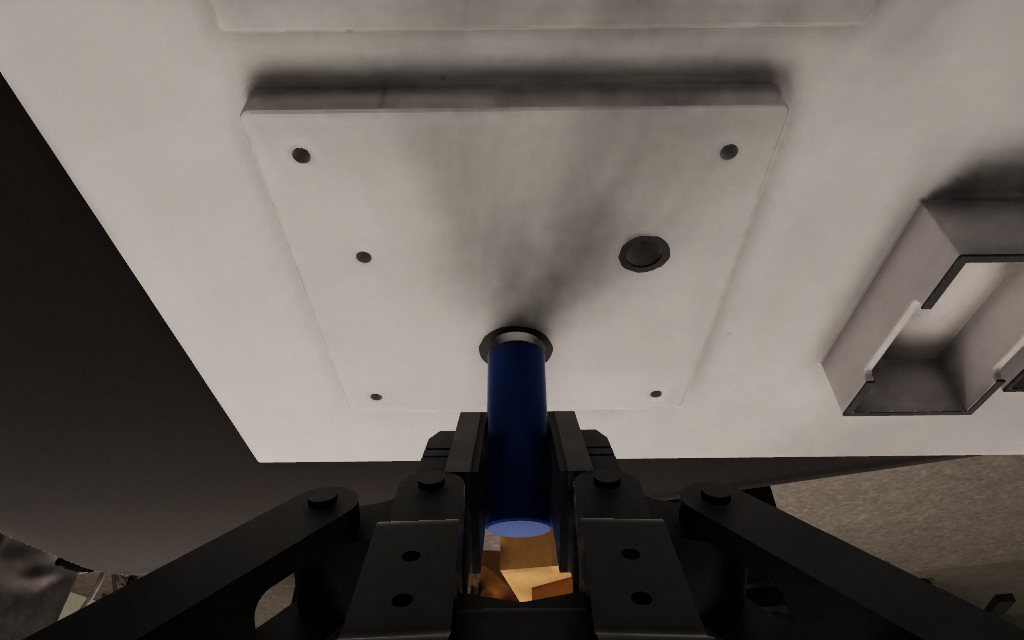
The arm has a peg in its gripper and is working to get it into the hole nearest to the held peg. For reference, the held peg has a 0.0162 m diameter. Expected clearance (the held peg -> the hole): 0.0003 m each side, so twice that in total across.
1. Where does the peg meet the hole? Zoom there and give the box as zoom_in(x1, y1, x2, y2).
zoom_in(320, 280, 620, 580)
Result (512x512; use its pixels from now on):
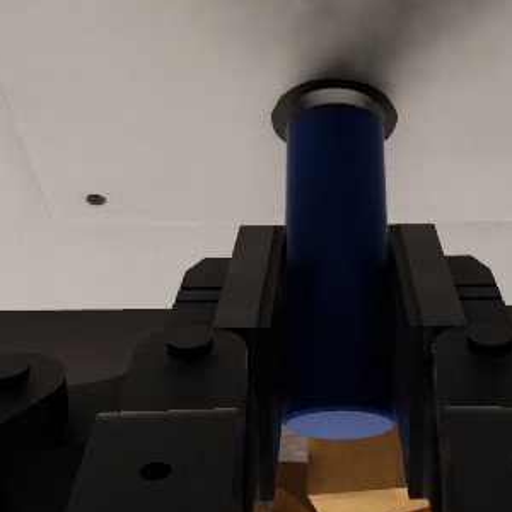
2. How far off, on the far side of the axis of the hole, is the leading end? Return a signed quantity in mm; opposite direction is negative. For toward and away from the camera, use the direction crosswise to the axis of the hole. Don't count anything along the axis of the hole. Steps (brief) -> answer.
Leading end at (334, 126), hole at (334, 120)
Gap along the axis ≈ 3.7 mm
Pushed straight in, it lands at (334, 108)
Its miss has a component of 11.3 px toward the camera
Scale that way ≈ 3.66 px/mm
Offset = 11.3 / 3.66 = 3.1 mm
Answer: -3.1
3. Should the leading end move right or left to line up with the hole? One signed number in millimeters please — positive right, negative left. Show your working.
Leading end at (334, 126), hole at (334, 120)
Gap along the axis ≈ 3.7 mm
Pushed straight in, it lands at (334, 108)
Its miss has a component of 0.0 px left
Scale that way ≈ 5.85 px/mm
Offset = 0.0 / 5.85 = 0.0 mm
Answer: 0.0
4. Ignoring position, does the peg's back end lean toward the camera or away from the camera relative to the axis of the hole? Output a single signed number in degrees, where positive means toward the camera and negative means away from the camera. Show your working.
Leading end at (334, 126)
30 mm back along its center line: (337, 297)
If it were straight, that would be at (337, 285)
The difference has a component of 13.5 px away from the camera
At about 3.32 px/mm, that's 13.5 / 3.32 = 4.1 mm
Its back end leans asin(4.1 / 30) = 8° that way, so its leading end points toward the camera
Answer: -8
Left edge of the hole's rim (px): (284, 120)
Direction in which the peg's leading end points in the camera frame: [-0.01, -0.83, 0.55]
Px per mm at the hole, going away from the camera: 3.6
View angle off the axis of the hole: 52 degrees
